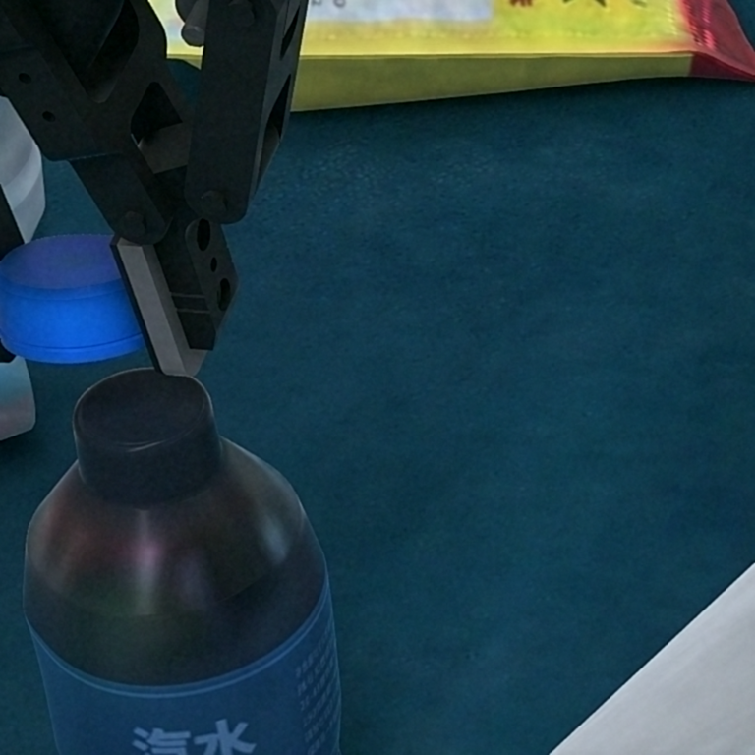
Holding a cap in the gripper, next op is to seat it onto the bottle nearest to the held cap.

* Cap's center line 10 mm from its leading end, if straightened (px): [79, 288]
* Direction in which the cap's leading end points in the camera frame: [0.08, 0.91, 0.40]
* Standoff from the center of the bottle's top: 15.3 mm
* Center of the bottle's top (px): [140, 405]

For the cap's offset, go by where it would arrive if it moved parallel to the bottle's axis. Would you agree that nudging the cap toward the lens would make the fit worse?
No

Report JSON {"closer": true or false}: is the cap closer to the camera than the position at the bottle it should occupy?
{"closer": false}
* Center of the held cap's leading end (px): [87, 328]

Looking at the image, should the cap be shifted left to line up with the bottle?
No

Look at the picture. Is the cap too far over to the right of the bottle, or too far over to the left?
left
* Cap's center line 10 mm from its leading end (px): [81, 282]

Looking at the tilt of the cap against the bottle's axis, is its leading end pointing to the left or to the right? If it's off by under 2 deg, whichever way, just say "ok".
Left
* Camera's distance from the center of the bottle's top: 59.5 cm
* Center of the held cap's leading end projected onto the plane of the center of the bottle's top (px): [99, 389]

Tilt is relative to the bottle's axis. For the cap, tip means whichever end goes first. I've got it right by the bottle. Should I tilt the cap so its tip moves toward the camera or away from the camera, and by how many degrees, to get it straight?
Tip away from the camera, 13.4°

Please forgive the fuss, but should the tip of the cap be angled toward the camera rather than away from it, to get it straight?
No
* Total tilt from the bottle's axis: 13.8 deg
